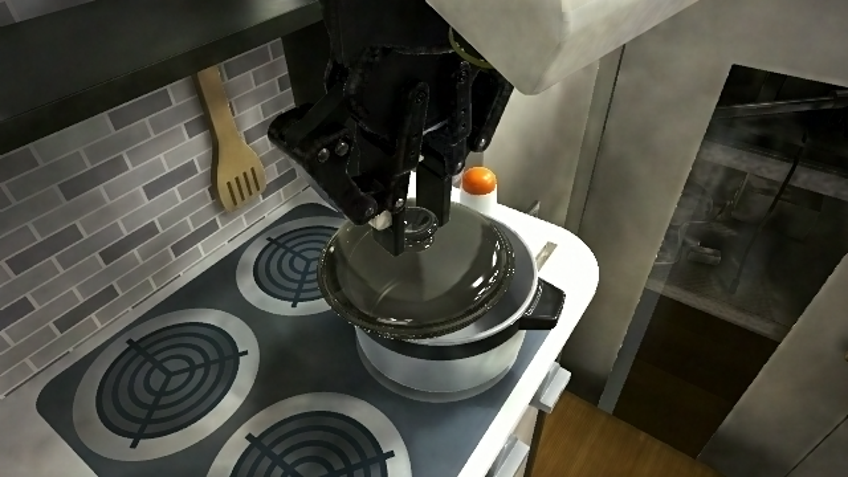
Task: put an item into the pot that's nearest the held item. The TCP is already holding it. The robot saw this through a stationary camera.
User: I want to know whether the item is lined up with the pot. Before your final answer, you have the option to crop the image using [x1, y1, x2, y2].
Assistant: [240, 10, 690, 460]
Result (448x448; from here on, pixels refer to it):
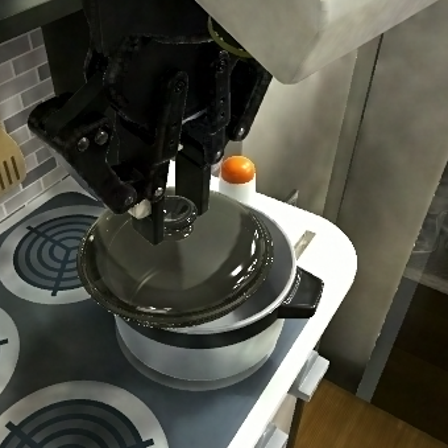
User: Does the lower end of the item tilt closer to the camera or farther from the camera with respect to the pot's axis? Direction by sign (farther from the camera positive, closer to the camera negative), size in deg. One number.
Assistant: -1
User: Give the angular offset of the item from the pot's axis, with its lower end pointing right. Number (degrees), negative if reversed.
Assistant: 2
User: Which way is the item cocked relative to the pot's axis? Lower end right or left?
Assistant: Right
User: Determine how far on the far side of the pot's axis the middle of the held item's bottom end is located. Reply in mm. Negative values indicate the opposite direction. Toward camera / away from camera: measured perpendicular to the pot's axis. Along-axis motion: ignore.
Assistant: -12
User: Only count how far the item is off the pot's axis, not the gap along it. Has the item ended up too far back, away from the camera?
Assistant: No
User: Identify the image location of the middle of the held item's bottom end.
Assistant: (175, 258)
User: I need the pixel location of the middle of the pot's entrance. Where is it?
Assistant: (199, 253)
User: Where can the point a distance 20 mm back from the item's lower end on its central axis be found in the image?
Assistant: (173, 234)
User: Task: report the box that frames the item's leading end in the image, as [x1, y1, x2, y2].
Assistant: [87, 204, 264, 328]
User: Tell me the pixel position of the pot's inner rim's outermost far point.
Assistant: (196, 196)
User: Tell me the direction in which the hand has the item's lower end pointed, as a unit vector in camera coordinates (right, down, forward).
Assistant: [0.06, 0.77, 0.64]
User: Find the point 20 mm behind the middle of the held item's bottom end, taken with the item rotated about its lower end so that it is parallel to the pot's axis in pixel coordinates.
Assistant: (174, 234)
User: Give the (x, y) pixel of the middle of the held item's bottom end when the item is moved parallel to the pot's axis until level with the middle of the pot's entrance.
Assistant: (176, 267)
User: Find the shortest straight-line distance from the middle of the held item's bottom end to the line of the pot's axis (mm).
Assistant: 19
